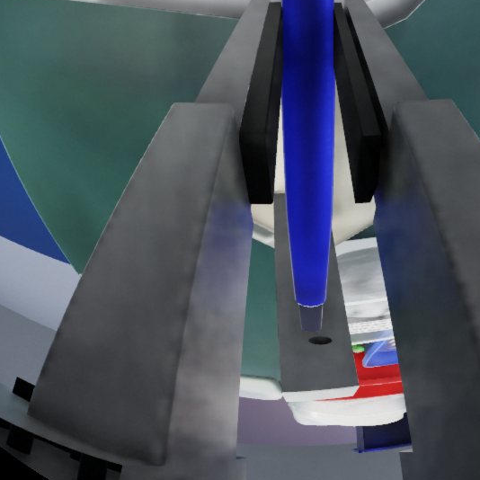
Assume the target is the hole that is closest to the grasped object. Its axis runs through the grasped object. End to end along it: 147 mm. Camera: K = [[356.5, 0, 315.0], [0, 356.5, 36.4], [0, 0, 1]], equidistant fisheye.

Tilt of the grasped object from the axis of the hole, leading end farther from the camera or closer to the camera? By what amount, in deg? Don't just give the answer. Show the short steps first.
If it were straight, the grasped object would be seen about 18° from end-on
It's seen about 32° from end-on
Its tail end leans 32 - 18 = 14° farther from the camera, so its leading end points closer to the camera
So: 14° closer
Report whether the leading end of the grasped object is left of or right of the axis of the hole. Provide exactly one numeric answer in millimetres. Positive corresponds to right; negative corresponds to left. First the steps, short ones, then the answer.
Leading end at [311, 331], hole at [320, 340]
Gap along the axis ≈ 10.7 mm
Pushed straight in, it lands at [311, 339]
Its miss has a component of 8.9 px left
Scale that way ≈ 2.67 px/mm
Offset = 8.9 / 2.67 = 3.3 mm
So: -3.3
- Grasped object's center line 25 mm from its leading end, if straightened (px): [310, 307]
